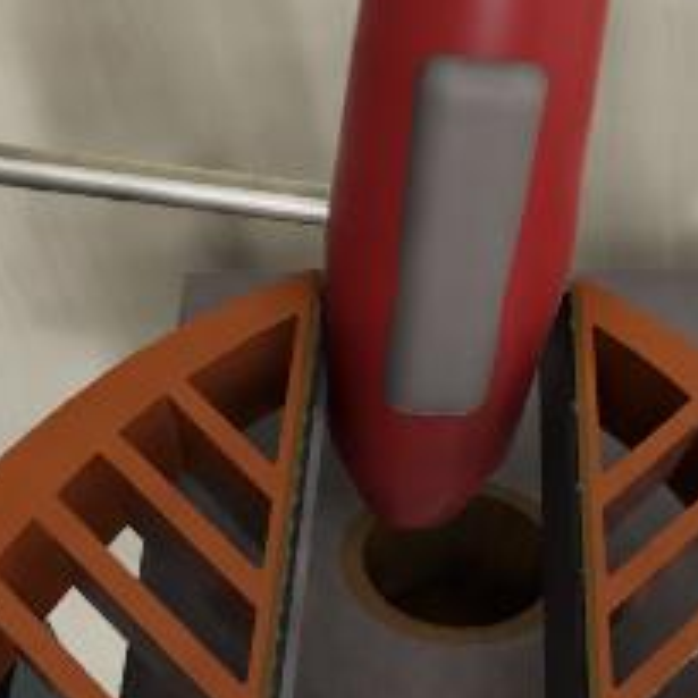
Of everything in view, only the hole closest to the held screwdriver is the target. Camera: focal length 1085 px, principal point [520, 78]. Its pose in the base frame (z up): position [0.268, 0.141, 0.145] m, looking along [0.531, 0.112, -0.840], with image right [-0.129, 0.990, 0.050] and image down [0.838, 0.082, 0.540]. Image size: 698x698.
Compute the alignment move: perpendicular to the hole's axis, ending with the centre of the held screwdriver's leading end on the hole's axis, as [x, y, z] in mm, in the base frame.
[0.0, 7.0, -0.9]

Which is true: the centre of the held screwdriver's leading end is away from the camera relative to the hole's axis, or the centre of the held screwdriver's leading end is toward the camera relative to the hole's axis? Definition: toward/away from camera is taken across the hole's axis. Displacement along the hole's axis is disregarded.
Toward

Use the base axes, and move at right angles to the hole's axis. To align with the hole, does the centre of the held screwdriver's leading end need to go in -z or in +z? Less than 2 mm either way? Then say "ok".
ok

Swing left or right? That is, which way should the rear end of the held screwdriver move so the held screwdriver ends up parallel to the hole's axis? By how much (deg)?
Left, 1 degree

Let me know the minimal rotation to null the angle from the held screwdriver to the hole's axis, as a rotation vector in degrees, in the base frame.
[0, 0, 1]
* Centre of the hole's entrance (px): [459, 555]
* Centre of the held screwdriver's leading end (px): [411, 500]
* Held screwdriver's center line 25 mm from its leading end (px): [433, 355]
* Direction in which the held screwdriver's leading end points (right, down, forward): [-0.15, 0.83, 0.53]
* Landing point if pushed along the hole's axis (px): [403, 560]
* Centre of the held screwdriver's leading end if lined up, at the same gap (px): [469, 496]
